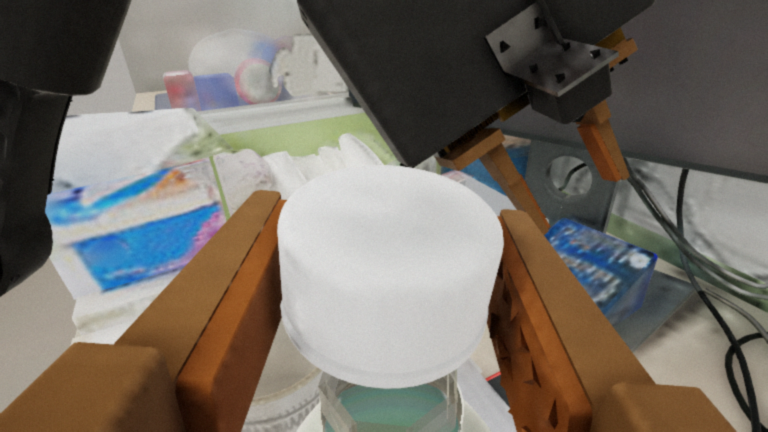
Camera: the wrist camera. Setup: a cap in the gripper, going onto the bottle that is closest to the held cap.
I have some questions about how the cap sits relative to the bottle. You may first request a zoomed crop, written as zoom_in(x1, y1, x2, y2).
zoom_in(200, 42, 590, 432)
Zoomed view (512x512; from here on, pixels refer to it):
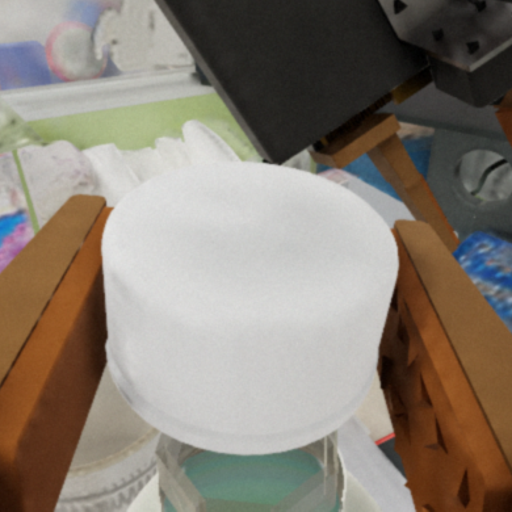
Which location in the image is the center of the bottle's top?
(248, 429)
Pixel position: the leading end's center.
(241, 337)
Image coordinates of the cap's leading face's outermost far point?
(240, 258)
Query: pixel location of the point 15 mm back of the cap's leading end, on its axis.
(251, 230)
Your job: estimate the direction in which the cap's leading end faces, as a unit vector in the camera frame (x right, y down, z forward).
[-0.07, 0.83, 0.55]
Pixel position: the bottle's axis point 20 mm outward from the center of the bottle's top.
(245, 310)
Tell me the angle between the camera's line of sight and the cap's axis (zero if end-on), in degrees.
44.8°
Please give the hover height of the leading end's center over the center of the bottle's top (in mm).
17.2 mm
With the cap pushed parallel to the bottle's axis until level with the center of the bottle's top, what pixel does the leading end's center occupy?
(245, 439)
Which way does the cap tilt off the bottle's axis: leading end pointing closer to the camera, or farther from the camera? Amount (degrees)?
farther, 4.9°
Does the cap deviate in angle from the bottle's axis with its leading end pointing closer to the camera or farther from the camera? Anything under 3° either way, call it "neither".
farther
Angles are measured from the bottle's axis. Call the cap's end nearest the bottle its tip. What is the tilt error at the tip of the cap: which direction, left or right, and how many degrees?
Left, 5.3°
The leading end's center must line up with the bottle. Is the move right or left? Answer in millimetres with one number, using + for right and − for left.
0.5
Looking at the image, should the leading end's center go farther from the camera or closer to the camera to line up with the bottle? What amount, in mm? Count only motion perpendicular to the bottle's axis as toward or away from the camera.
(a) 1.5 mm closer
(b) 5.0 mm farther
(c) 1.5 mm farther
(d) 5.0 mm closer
c
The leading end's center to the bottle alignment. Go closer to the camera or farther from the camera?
farther
